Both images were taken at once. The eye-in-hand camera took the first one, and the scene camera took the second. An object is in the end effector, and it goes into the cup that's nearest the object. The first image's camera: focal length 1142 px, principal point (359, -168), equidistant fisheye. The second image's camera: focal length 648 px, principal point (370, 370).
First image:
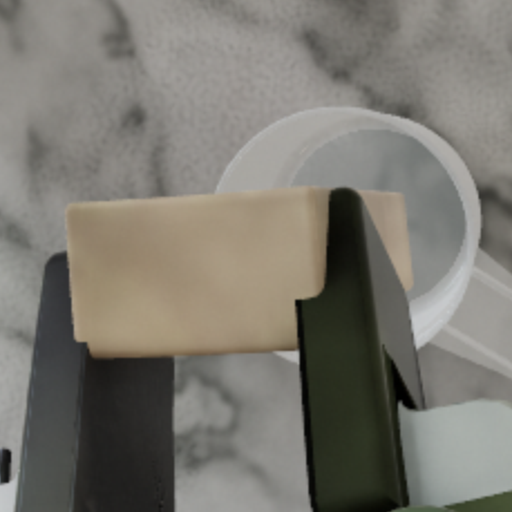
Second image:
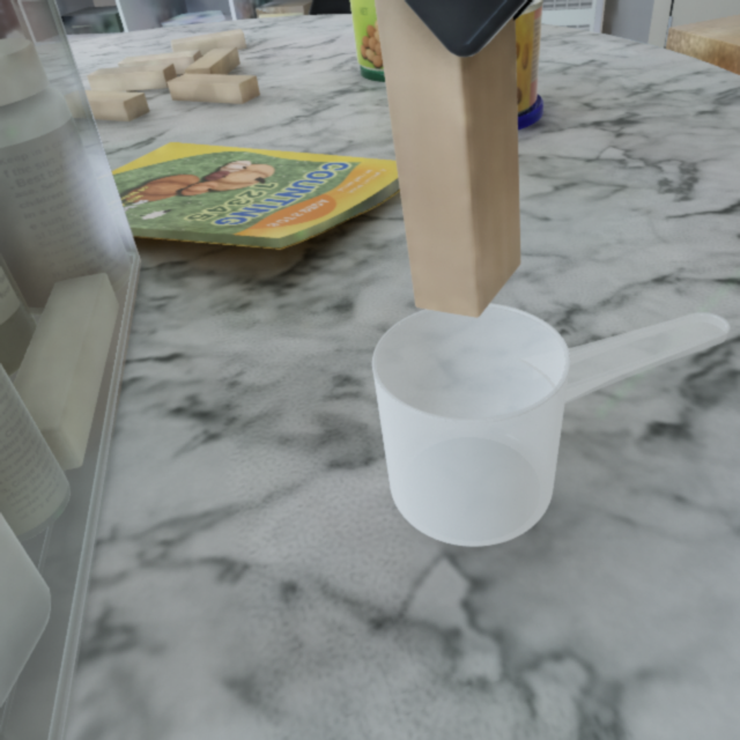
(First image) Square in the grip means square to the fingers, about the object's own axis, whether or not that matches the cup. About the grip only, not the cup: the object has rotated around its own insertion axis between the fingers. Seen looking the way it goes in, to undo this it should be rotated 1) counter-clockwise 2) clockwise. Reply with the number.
1
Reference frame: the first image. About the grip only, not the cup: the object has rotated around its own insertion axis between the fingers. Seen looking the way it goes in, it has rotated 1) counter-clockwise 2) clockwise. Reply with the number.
2
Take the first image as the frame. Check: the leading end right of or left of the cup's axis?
right
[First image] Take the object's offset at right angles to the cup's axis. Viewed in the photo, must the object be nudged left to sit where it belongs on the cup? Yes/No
Yes
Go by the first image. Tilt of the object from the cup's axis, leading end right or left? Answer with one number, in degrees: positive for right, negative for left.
0
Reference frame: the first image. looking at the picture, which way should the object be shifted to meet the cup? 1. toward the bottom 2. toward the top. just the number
1
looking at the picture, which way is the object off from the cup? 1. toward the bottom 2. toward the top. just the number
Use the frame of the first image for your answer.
2
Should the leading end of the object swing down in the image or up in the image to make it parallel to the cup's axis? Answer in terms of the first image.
up
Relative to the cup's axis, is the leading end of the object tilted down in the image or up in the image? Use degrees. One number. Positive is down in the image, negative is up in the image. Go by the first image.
4
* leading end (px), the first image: (330, 247)
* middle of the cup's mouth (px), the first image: (338, 240)
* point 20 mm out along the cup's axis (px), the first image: (317, 253)
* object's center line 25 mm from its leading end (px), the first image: (299, 254)
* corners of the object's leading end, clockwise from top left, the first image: (249, 206), (404, 192), (414, 288), (258, 301)
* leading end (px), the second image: (469, 286)
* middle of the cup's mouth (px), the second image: (468, 354)
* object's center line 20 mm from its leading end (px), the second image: (463, 202)
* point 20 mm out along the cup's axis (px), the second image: (468, 282)
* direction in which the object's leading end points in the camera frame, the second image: [0.16, 0.80, 0.58]
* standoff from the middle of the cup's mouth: 18.0 mm
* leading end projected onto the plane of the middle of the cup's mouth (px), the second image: (470, 349)
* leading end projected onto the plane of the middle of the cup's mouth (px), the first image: (348, 237)
